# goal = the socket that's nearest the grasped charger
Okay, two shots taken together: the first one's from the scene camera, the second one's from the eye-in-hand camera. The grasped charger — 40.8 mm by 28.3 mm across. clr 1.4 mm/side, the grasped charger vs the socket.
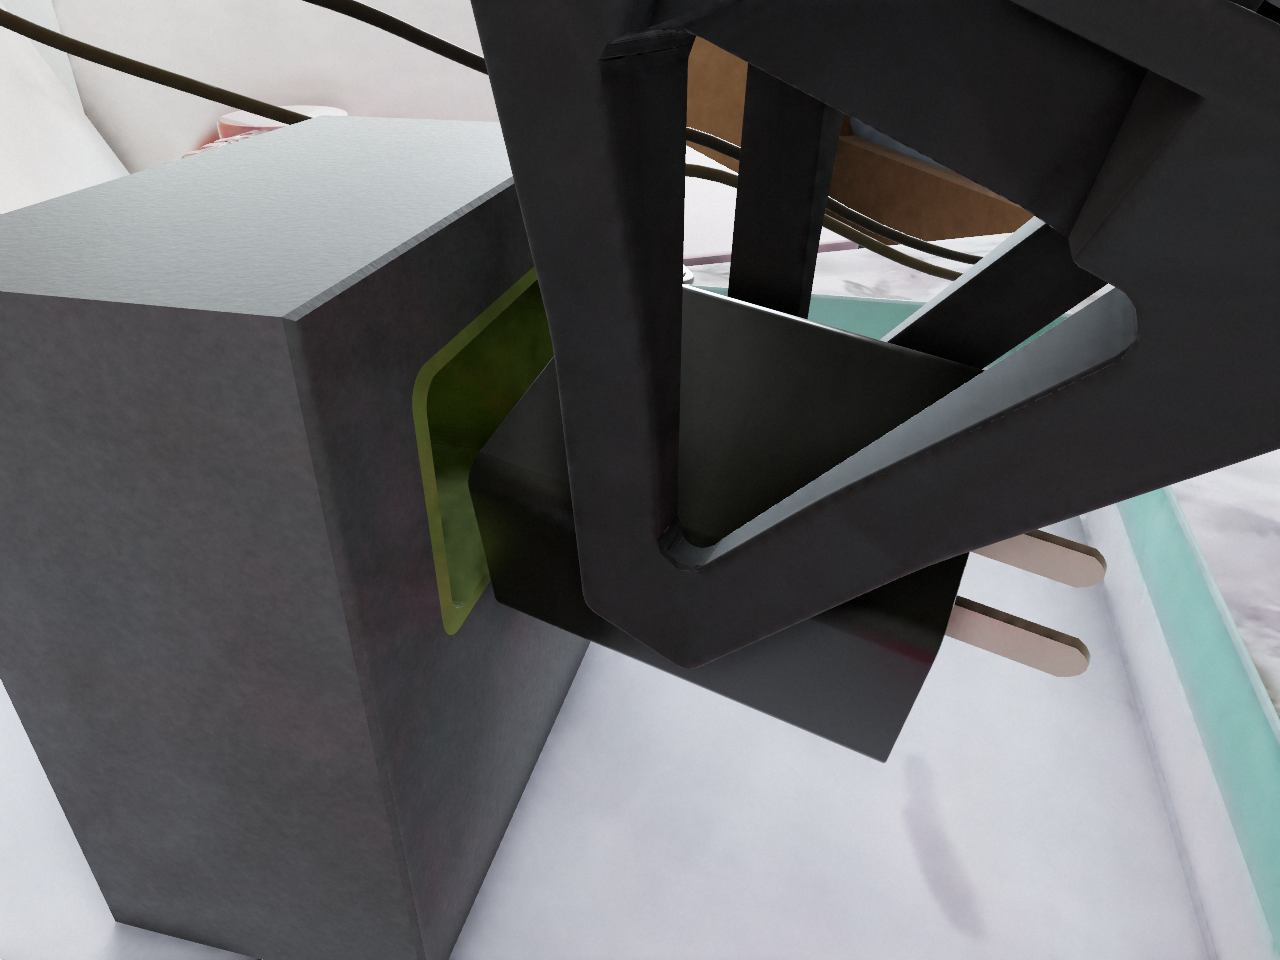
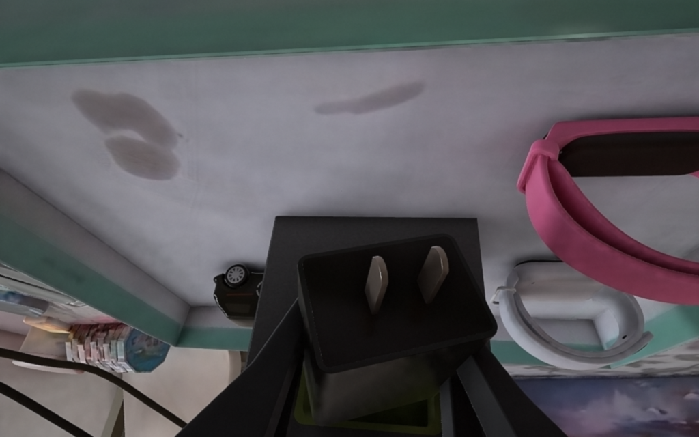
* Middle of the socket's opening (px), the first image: (509, 425)
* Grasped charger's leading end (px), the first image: (561, 432)
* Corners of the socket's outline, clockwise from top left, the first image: (423, 385), (555, 262), (565, 451), (454, 619)
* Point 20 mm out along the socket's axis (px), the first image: (656, 442)
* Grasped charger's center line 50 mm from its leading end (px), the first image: (939, 565)
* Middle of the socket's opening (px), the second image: (369, 371)
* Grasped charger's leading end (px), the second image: (366, 366)
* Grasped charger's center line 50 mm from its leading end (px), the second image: (393, 296)
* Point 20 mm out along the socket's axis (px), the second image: (365, 359)
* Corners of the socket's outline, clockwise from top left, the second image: (313, 323), (432, 329), (435, 427), (301, 417)
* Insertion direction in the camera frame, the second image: [0.10, 0.52, 0.85]
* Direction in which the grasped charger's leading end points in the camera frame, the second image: [-0.09, 0.62, 0.78]
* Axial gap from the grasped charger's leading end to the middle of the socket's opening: 0.007 m
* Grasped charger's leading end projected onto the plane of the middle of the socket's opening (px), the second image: (368, 370)
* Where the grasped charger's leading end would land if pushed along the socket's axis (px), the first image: (510, 426)

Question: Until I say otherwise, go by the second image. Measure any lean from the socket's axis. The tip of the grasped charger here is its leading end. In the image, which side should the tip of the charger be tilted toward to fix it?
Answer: Right

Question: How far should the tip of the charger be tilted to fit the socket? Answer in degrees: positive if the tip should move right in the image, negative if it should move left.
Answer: +10.8°

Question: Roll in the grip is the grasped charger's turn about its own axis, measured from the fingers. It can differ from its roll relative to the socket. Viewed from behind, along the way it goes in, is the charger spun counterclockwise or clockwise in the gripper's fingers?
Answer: counterclockwise

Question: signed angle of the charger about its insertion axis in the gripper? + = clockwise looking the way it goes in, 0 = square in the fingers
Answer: -19.4°

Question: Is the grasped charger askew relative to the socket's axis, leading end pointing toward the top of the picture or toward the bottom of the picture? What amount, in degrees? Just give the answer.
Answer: Down, 7.2 deg

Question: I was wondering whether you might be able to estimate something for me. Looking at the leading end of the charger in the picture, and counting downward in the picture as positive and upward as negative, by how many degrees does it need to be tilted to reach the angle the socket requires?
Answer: -7.2°

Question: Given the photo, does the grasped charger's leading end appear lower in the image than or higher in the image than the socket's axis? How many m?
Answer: 0.000 m

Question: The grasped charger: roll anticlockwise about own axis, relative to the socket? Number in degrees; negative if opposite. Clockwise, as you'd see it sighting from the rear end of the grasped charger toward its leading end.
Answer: +18.7

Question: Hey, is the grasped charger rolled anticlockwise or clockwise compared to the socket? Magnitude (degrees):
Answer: Anticlockwise, 18.7 deg

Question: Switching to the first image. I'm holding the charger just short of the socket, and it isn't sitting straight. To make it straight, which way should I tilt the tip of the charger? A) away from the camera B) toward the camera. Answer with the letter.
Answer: B
